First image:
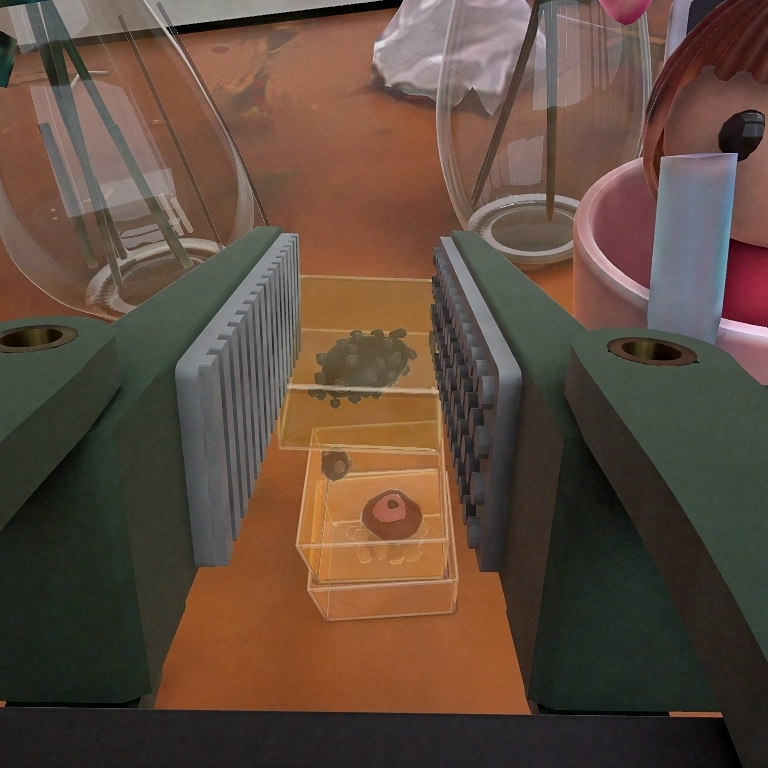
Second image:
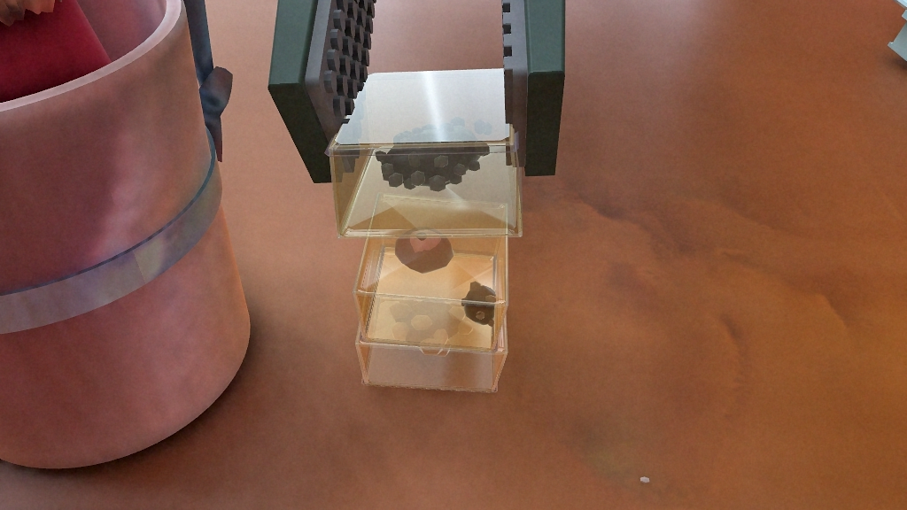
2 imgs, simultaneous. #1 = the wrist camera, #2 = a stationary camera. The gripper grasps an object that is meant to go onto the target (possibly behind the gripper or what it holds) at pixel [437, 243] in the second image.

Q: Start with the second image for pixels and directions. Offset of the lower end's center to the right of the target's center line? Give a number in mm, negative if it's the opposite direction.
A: -0.4
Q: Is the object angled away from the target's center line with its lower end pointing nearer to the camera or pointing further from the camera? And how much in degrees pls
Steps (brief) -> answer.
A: If it were straight, the object would be seen about 54° from end-on
It's seen about 59° from end-on
Its upper end leans 59 - 54 = 5° further from the camera, so its lower end points nearer to the camera
Final answer: nearer, 5°
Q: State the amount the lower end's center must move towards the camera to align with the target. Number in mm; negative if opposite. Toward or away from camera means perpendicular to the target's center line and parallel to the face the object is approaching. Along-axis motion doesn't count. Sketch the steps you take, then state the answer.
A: The second image: lower end at [437, 187], target at [437, 243]
The first image: lower end at [363, 387], target at [374, 478]
Let g be the gap along the axis, d the offset away from the second image's camera, and s the offset to the right in the second image
s ≈ -0.4 mm
In the second image it looks 9.9 mm out along the axis: 0.75 g + 0.66 d = 9.9
In the first image it looks 17.4 mm out along the axis: 0.64 g - 0.76 d + 0.1 s = 17.4
Solving: g = 19.2 mm, d = -6.8 mm
Final answer: -6.8
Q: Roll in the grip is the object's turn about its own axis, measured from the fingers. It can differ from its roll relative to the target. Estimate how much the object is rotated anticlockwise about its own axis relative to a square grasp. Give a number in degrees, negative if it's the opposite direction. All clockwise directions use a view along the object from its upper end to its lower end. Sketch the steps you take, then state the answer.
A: Across its lower end, its midline runs from [356, 189] to [521, 186]
Square in the fingers, that would run from [355, 190] to [521, 185]
So it's rolled about 1° clockwise
Final answer: -1
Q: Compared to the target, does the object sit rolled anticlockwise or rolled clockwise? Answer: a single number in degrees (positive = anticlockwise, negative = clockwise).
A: -1
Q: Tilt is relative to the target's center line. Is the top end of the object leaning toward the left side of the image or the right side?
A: Left side
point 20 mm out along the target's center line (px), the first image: [361, 409]
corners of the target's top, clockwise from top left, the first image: [310, 426], [443, 418], [450, 541], [293, 548]
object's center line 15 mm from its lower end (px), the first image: [363, 331]
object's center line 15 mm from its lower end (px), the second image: [430, 107]
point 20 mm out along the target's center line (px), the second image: [441, 162]
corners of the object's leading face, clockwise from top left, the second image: [371, 147], [521, 144], [523, 239], [336, 240]
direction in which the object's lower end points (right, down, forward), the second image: [0.07, 0.80, 0.60]
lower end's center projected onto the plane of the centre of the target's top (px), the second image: [433, 266]
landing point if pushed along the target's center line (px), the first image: [375, 453]
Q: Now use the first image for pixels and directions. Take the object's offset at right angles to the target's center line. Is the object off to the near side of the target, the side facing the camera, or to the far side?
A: far
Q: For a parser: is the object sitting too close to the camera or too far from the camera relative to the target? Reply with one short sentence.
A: It is too far from the camera.
